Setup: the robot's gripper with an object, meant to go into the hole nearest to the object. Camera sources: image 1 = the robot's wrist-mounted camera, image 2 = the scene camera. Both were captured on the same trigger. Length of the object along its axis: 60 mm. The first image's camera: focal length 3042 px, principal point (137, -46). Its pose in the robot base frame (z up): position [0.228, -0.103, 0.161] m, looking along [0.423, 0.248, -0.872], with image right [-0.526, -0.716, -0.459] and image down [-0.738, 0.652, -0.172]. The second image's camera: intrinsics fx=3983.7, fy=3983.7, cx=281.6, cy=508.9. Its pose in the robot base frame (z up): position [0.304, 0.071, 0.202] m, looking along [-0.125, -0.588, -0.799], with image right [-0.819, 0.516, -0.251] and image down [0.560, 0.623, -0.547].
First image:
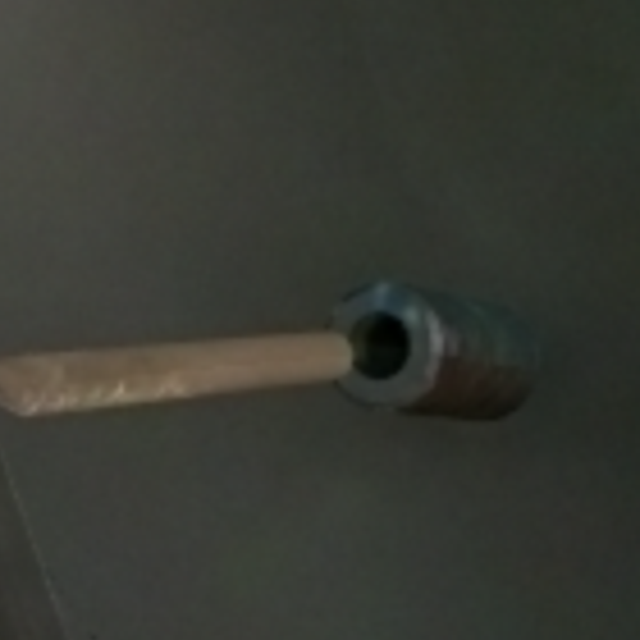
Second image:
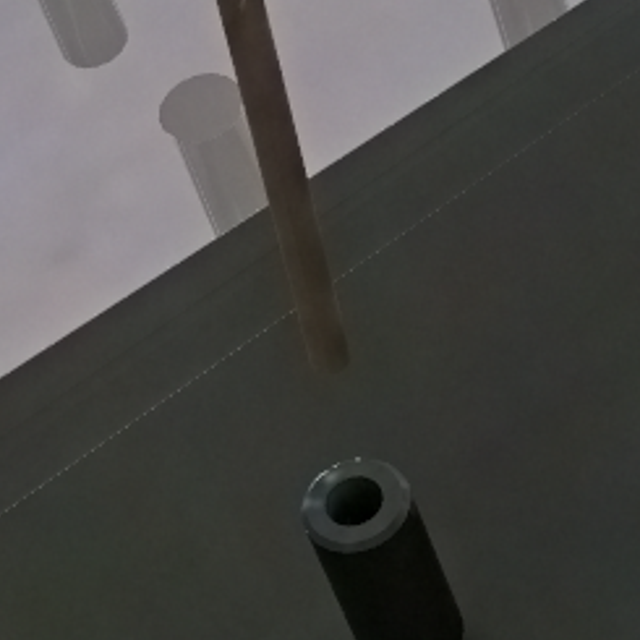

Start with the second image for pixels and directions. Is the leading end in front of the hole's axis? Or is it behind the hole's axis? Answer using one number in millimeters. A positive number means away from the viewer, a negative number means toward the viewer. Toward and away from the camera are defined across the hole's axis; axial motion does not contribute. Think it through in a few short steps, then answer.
The second image: leading end at (330, 360), hole at (354, 501)
The first image: leading end at (332, 355), hole at (379, 345)
Let g be the gap along the axis, d the offset away from the second image's camera, and s the offset to the right in the second image
s ≈ 1.9 mm
In the second image it looks 7.6 mm out along the axis: 0.6 g + 0.8 d - 0.01 s = 7.6
In the first image it looks 2.1 mm out along the axis: 0.39 g - 0.78 d - 0.49 s = 2.1
Solving: g = 10.7 mm, d = 1.5 mm
So: 1.5
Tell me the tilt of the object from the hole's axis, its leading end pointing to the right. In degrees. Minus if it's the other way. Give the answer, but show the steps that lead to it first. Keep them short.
Leading end at (330, 360)
20 mm back along its center line: (273, 129)
If it were straight, that would be at (236, 134)
The difference has a component of 36.2 px to the right
At about 19.58 px/mm, that's 36.2 / 19.58 = 1.8 mm
Its rear end leans asin(1.8 / 20) = 5° that way, so its leading end points to the left
So: -5
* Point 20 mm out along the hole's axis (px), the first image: (203, 318)
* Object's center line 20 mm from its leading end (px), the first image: (138, 375)
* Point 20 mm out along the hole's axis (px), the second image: (264, 294)
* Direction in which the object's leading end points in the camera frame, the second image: [0.16, 0.56, 0.81]
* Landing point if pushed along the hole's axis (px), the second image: (376, 468)
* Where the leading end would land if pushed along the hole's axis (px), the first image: (419, 367)
